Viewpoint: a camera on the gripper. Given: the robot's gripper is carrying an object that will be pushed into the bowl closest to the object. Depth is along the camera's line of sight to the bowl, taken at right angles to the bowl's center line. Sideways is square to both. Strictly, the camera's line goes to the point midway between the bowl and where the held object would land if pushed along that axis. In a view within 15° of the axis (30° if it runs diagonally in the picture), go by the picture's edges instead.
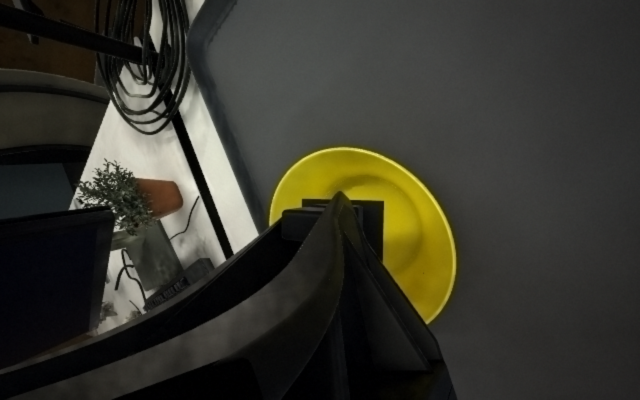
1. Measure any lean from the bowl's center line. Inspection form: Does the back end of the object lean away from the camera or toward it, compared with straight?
The back end leans 12.2° toward the camera.
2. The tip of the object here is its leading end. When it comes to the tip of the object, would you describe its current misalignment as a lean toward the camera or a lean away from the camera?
Away
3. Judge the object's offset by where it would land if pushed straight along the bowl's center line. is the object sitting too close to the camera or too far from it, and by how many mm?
too close to the camera, 24.2 mm
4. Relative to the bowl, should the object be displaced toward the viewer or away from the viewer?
Away from the viewer
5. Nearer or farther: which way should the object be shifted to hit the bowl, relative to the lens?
Farther
